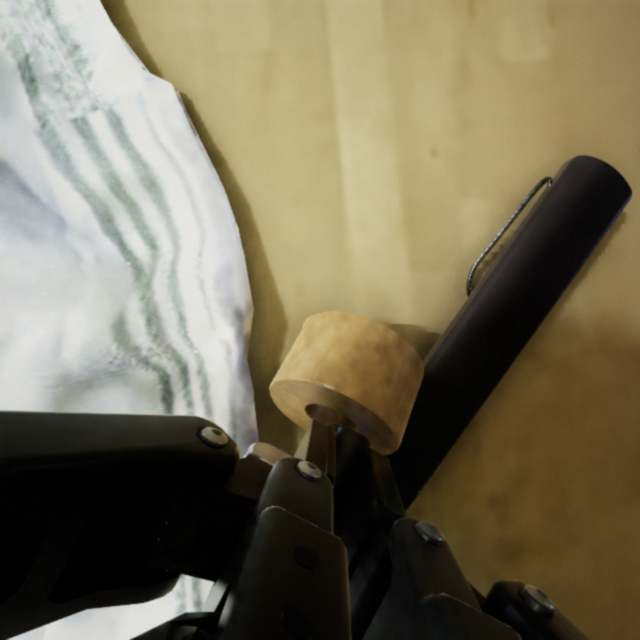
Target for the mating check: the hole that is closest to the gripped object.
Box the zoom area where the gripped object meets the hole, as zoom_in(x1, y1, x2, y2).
zoom_in(260, 320, 460, 520)
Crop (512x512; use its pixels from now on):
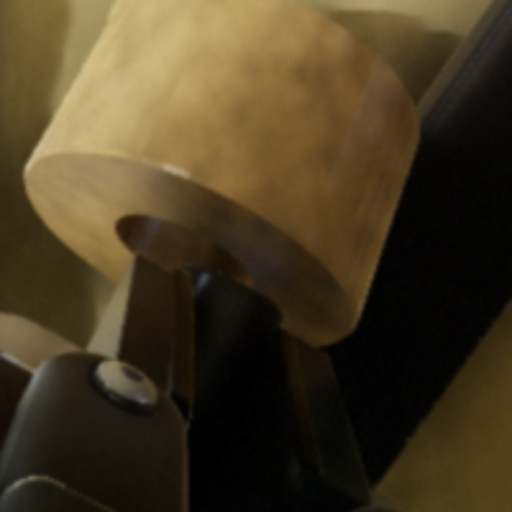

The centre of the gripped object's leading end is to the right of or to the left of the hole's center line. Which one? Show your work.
Leading end at (231, 286), hole at (182, 256)
Gap along the axis ≈ 1.9 mm
Pushed straight in, it lands at (237, 272)
Its miss has a component of 57.5 px right
Scale that way ≈ 8.43 px/mm
Offset = 57.5 / 8.43 = 6.8 mm
Final answer: right

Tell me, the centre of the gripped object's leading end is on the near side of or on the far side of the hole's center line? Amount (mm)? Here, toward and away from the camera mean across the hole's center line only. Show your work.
Leading end at (231, 286), hole at (182, 256)
Gap along the axis ≈ 1.9 mm
Pushed straight in, it lands at (237, 272)
Its miss has a component of 9.2 px to the near side
Scale that way ≈ 2.98 px/mm
Offset = 9.2 / 2.98 = 3.1 mm
Final answer: near side, 3.1 mm

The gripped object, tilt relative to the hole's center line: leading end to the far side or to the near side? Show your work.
Leading end at (231, 286)
10 mm back along its center line: (198, 367)
If it were straight, that would be at (198, 365)
The difference has a component of 2.9 px to the far side
At about 2.49 px/mm, that's 2.9 / 2.49 = 1.2 mm
Its rear end leans asin(1.2 / 10) = 7° that way, so its leading end points to the near side
Final answer: near side
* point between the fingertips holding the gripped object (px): (188, 381)
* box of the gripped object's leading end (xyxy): [177, 257, 288, 314]
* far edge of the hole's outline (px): (173, 279)
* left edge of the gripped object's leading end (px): (176, 260)
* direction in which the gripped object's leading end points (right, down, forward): [0.41, -0.80, 0.43]
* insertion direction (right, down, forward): [0.41, -0.74, 0.53]
